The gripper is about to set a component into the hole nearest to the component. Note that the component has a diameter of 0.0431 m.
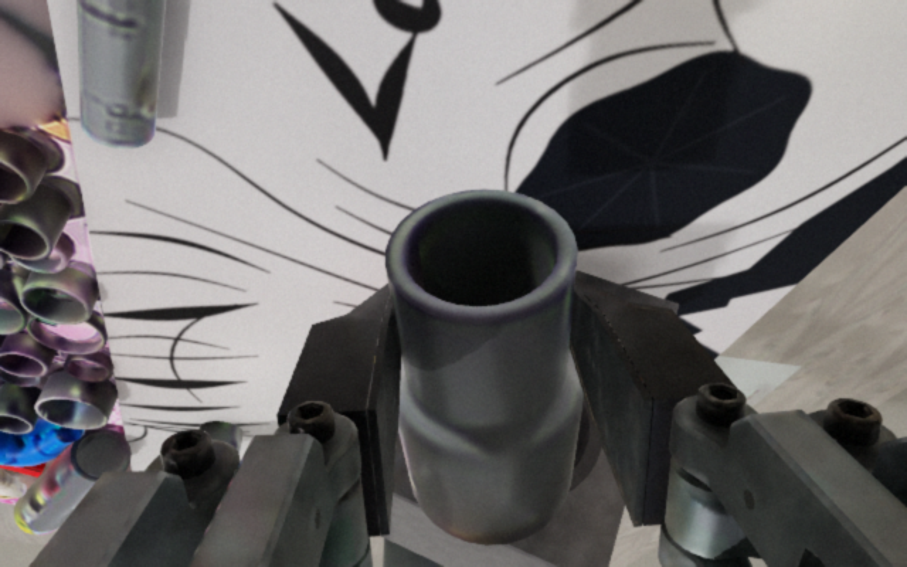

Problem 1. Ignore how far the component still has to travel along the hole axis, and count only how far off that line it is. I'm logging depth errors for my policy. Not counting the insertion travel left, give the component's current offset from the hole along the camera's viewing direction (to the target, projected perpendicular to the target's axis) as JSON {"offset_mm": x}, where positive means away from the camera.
{"offset_mm": -30}
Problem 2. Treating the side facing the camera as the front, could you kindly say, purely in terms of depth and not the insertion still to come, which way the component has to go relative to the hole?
Toward the back
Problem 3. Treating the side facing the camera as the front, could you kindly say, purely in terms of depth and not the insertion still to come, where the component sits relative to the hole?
In front of it
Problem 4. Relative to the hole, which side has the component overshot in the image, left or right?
Left
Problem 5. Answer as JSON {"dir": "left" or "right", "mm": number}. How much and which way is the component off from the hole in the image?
{"dir": "left", "mm": 6}
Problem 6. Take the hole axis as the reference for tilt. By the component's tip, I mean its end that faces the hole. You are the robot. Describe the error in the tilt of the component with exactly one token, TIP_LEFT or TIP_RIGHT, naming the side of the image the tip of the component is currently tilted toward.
TIP_RIGHT
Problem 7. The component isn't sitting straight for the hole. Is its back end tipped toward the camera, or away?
Away
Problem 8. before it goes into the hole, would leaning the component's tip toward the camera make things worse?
yes
